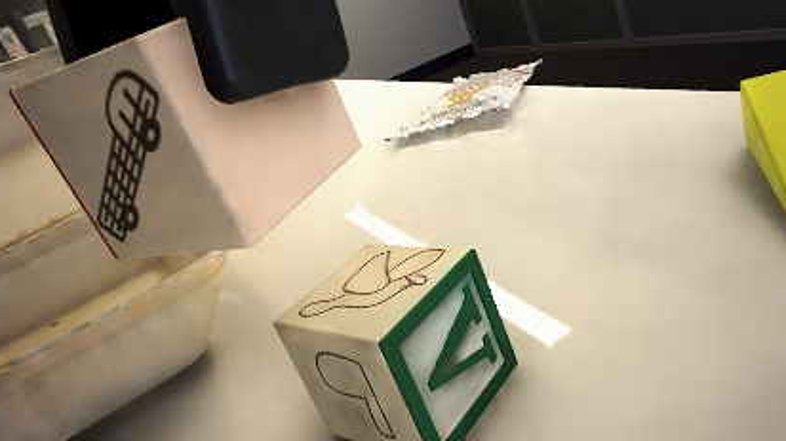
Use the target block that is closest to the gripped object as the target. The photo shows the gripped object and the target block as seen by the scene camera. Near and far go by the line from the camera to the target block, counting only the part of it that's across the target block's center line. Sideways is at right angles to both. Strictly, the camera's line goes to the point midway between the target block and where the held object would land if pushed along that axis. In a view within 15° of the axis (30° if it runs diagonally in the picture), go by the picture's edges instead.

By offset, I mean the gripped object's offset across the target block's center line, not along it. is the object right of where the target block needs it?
no
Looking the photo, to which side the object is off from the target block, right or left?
Left
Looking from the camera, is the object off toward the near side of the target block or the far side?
Near side
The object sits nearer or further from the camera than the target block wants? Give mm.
Nearer, 12.0 mm.
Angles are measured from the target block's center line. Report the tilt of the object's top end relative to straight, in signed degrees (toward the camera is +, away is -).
+2°
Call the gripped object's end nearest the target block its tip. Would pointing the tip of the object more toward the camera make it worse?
No
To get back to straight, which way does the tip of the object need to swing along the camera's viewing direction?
Toward the camera
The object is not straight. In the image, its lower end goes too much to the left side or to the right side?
right
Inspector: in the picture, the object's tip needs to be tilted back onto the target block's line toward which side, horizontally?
Left
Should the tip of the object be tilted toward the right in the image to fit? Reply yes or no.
no
